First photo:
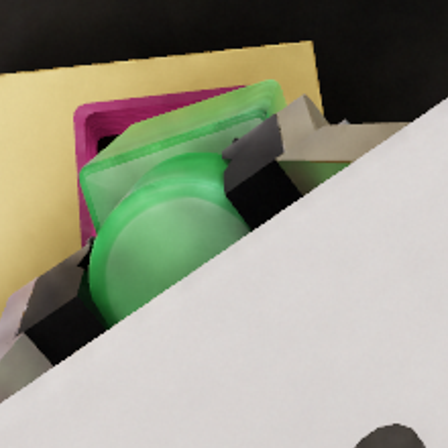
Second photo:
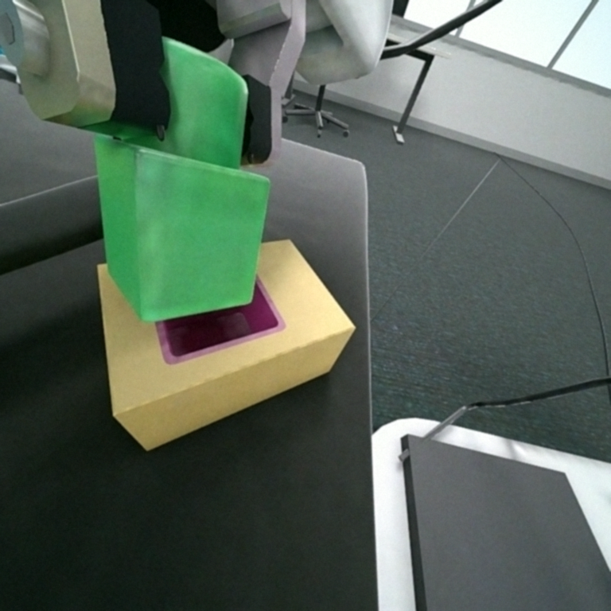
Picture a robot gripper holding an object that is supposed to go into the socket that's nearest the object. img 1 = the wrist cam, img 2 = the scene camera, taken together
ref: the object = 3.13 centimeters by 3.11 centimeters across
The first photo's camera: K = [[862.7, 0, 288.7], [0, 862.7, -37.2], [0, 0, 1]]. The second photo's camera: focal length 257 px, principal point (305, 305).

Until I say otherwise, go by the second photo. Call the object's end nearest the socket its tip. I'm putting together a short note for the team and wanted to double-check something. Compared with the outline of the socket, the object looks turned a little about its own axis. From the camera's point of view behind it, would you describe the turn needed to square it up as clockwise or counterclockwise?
Clockwise

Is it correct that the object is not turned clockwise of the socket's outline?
Yes

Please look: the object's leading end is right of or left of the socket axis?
left

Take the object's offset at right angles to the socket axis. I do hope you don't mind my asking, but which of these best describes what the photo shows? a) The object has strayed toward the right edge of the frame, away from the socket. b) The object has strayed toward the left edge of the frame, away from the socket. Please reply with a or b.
b

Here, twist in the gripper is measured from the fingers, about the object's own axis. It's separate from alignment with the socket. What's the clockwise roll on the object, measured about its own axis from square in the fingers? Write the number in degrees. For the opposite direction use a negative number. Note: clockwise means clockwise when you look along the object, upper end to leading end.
16

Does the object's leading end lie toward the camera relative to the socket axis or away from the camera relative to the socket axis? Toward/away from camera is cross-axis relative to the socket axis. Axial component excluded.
toward

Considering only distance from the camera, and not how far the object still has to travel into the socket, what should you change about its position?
Move it farther from the camera

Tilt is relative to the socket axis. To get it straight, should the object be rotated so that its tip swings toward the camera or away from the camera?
Away from the camera

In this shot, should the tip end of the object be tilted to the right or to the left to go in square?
It should be tilted to the right.

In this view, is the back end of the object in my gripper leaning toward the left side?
No
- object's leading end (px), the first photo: (227, 177)
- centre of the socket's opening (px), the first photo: (176, 189)
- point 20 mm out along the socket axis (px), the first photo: (177, 179)
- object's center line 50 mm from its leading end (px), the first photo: (187, 266)
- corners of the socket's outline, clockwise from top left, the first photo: (83, 113), (250, 93), (273, 267), (95, 294)
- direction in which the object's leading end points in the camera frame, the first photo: [0.04, 0.01, 1.00]
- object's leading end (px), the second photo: (182, 289)
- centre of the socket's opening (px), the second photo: (215, 301)
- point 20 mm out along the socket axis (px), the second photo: (212, 256)
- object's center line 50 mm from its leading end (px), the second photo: (188, 87)
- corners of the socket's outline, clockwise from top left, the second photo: (150, 277), (245, 261), (280, 325), (171, 359)
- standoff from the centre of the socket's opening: 9 mm
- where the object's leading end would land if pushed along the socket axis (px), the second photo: (185, 308)
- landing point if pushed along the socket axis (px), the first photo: (224, 182)
